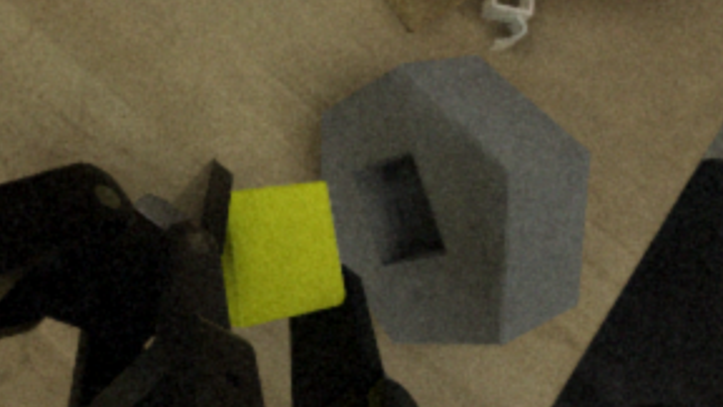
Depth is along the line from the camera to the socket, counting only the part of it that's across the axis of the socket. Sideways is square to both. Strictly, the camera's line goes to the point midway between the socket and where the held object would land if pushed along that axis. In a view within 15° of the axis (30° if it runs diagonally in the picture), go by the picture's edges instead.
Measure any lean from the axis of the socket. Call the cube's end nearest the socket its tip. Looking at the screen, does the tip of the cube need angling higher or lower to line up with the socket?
Higher
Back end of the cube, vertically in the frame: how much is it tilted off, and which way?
6°, up
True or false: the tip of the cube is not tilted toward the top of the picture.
True
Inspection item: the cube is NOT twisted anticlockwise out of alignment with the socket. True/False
True
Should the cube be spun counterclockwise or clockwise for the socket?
Counterclockwise
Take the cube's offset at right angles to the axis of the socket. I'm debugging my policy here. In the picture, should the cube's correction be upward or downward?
Upward
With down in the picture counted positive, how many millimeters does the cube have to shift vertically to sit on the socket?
-2 mm
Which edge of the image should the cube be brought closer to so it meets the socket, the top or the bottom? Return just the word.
top
